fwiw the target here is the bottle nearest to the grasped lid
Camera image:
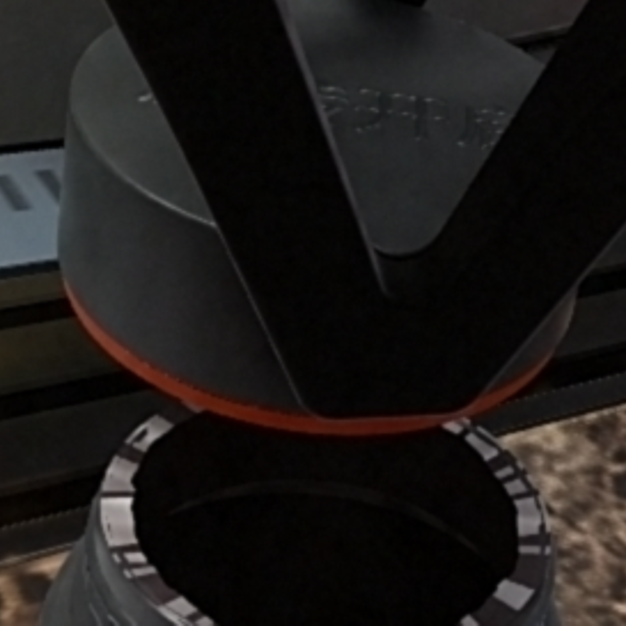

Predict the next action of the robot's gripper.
Swing the grasped lid's tail end 5 deg away from the camera, pivoting on its leading end. Move the grasped lid 4.5 mm right and 14.5 mm towards the camera. Then push it straight on.
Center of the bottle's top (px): [331, 504]
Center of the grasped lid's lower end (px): [320, 270]
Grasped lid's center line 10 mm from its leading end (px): [333, 186]
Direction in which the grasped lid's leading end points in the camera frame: [-0.20, 0.85, 0.48]
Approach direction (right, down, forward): [-0.18, 0.89, 0.41]
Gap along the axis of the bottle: 17.1 mm
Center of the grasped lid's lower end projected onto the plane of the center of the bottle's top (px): [300, 410]
